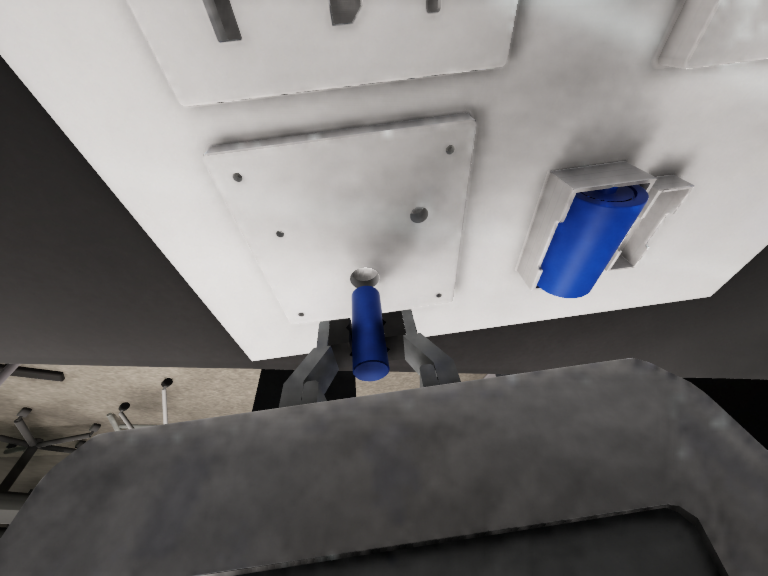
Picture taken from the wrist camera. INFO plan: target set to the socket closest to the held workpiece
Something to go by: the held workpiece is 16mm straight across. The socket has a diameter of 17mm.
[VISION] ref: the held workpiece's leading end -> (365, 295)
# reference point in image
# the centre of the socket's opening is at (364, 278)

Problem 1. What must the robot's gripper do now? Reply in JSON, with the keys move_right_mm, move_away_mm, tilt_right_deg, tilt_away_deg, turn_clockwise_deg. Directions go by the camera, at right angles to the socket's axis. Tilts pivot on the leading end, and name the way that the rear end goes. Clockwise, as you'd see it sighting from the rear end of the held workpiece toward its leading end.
{"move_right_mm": 0.4, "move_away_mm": -2.1, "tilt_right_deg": 0, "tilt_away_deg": 4, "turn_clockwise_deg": 0}
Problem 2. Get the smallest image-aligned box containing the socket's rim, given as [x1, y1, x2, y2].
[350, 267, 379, 289]
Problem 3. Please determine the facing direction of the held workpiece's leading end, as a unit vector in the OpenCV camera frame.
[-0.10, -0.65, 0.75]
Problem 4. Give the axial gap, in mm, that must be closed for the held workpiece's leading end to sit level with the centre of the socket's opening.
12.0 mm
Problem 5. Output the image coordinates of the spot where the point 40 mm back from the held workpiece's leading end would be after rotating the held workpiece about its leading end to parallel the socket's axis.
(370, 357)
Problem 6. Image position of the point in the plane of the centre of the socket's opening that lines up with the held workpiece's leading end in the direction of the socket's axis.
(364, 281)
